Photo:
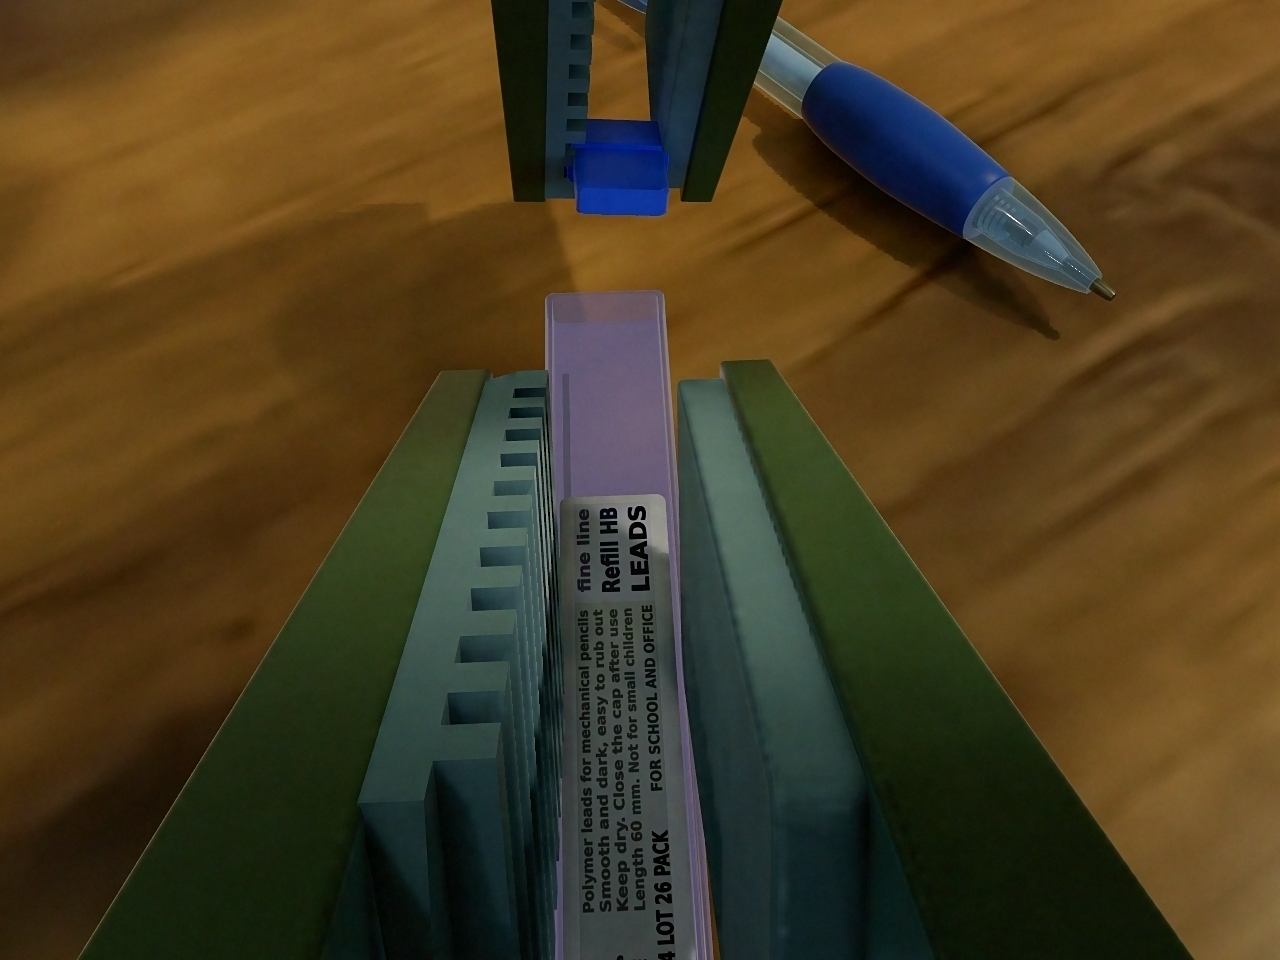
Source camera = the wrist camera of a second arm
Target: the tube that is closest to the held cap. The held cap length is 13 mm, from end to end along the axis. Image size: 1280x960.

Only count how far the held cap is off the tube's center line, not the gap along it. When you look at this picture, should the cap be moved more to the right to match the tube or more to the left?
left
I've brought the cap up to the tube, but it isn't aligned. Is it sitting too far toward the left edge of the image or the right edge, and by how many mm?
The right edge, 2 mm
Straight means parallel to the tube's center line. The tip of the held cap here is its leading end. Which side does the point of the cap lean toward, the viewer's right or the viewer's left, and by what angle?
The viewer's right, 2°
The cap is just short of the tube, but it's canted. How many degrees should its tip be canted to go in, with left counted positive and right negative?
+2°
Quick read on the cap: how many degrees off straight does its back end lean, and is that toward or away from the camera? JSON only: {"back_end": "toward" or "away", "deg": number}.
{"back_end": "away", "deg": 11}
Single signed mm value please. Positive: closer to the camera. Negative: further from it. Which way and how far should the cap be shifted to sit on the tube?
3
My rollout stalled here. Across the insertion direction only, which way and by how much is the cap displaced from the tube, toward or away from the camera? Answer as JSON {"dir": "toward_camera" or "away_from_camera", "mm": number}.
{"dir": "away_from_camera", "mm": 3}
